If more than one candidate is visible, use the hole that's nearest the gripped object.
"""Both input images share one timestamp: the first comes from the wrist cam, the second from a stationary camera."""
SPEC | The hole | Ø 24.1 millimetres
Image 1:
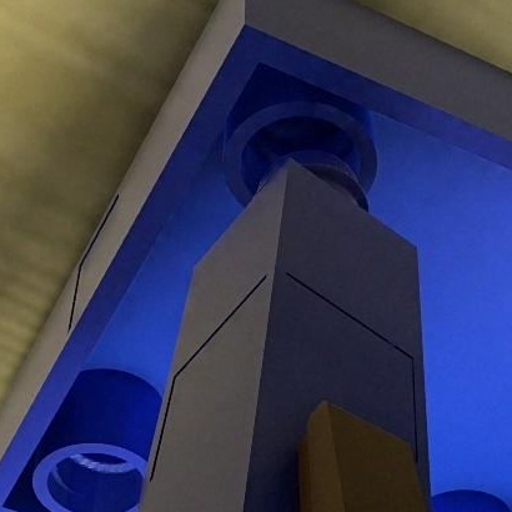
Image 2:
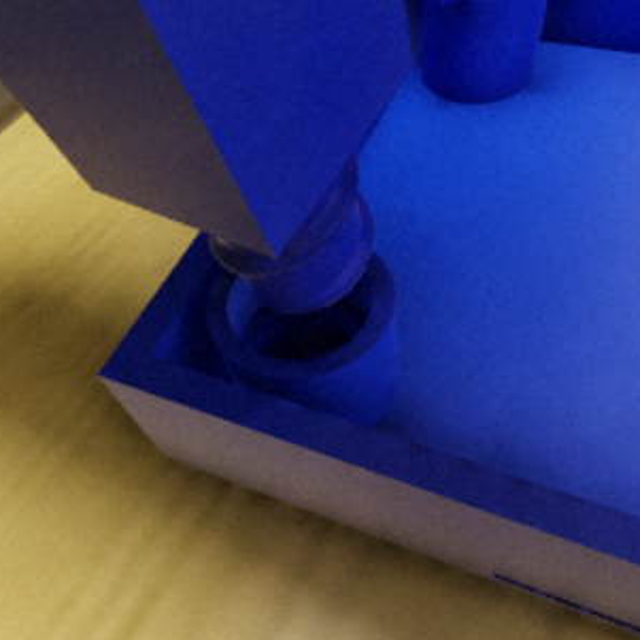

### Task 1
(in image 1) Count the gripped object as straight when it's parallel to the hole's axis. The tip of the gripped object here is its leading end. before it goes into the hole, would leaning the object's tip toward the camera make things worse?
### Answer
no
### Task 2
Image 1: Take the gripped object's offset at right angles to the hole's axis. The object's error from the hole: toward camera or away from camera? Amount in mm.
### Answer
Away from camera, 2 mm.
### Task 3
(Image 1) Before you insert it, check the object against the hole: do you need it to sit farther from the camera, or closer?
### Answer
Closer
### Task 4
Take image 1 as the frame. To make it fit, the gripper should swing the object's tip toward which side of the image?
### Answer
Left
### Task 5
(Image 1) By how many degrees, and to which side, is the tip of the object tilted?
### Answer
4° to the right
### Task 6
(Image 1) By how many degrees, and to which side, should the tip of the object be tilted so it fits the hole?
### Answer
4° to the left
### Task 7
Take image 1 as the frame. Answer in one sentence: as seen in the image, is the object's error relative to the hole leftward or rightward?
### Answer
Its error is rightward.
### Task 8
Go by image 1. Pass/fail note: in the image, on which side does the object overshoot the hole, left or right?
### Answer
Right
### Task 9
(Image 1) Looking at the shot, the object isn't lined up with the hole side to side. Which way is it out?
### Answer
Right
